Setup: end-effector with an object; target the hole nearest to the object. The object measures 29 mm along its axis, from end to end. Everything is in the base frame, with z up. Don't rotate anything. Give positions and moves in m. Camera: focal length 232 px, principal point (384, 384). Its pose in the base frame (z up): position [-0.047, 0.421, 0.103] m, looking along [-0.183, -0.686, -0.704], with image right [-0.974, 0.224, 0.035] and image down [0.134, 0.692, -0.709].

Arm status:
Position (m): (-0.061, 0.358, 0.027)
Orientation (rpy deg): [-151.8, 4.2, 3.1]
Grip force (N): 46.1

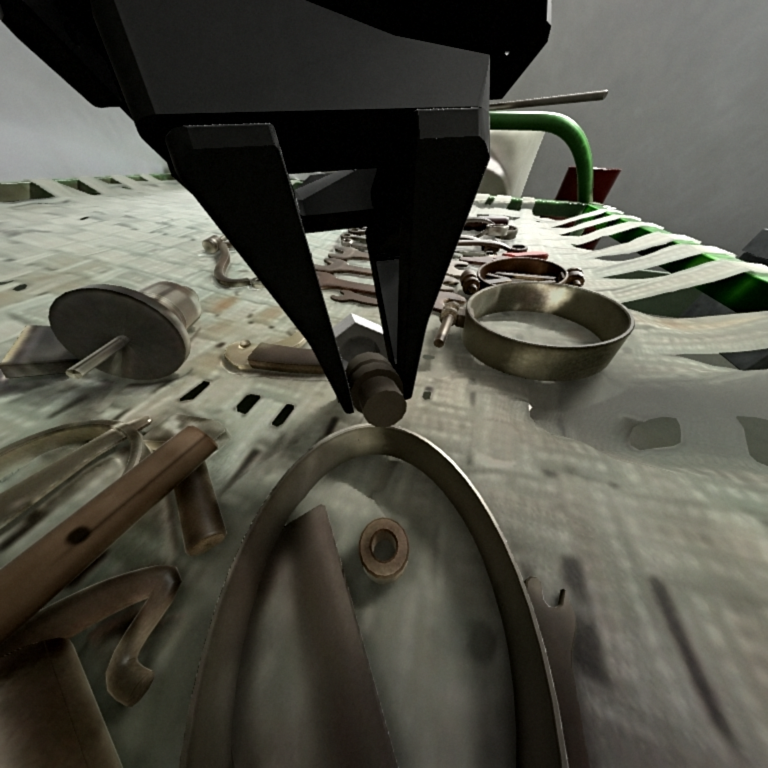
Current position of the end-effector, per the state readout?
(-0.061, 0.358, 0.027)
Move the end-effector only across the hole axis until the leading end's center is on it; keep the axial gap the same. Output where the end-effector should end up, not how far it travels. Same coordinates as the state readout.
(-0.061, 0.359, 0.023)
